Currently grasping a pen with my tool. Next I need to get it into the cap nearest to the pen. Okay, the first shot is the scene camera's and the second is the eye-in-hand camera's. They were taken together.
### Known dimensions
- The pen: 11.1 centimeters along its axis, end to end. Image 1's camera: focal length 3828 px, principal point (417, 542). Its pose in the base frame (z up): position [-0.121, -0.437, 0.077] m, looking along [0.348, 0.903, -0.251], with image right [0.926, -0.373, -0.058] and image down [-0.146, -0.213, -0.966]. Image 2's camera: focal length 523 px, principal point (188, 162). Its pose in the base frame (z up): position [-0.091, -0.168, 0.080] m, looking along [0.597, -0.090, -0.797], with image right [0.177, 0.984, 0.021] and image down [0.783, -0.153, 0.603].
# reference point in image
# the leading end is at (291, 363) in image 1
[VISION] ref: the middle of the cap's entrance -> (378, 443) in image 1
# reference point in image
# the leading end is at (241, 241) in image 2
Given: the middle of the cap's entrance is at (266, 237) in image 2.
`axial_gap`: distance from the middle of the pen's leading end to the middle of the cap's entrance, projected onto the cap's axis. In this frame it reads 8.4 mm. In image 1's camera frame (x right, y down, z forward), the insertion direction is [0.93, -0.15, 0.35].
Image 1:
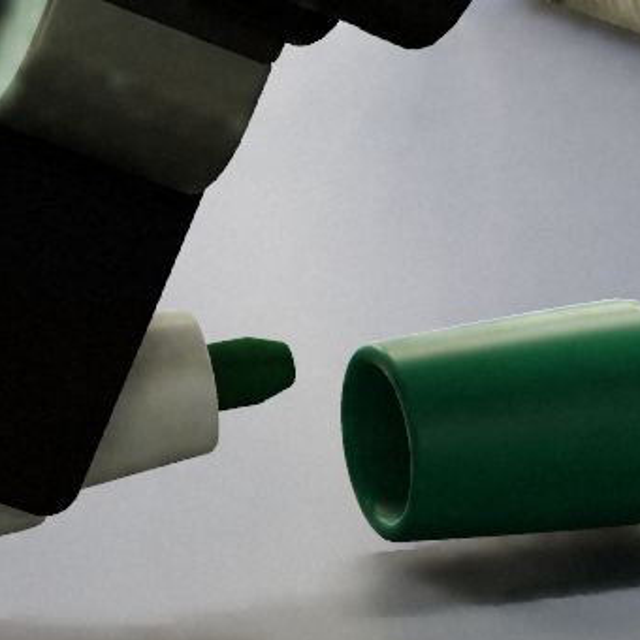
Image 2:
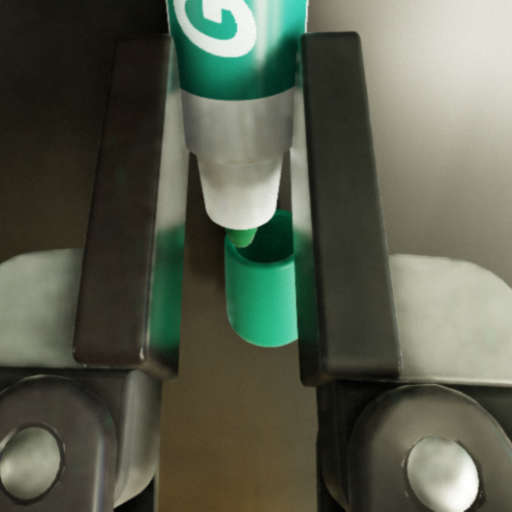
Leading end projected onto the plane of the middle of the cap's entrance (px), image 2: (246, 274)
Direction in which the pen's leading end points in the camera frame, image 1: [0.95, -0.19, 0.23]
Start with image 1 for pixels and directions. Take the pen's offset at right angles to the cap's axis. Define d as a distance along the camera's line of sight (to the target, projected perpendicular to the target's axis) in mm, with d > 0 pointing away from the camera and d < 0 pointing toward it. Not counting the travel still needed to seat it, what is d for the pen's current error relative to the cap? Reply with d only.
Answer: -6.5
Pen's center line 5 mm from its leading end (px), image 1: (227, 375)
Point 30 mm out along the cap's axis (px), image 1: (8, 497)
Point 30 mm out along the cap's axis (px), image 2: (249, 101)
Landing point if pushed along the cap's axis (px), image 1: (393, 349)
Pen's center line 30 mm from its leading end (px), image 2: (237, 75)
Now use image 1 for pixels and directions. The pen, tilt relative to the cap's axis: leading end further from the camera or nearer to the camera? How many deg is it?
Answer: Nearer, 6.9°
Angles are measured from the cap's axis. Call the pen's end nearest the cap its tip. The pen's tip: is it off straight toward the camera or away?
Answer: Toward, by 6.9°.
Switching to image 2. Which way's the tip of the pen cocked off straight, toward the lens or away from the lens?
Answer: Toward
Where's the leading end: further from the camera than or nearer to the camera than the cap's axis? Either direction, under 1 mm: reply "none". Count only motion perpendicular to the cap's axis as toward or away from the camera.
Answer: Nearer
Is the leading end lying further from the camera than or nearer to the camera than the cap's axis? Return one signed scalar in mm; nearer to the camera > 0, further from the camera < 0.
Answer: 8.4
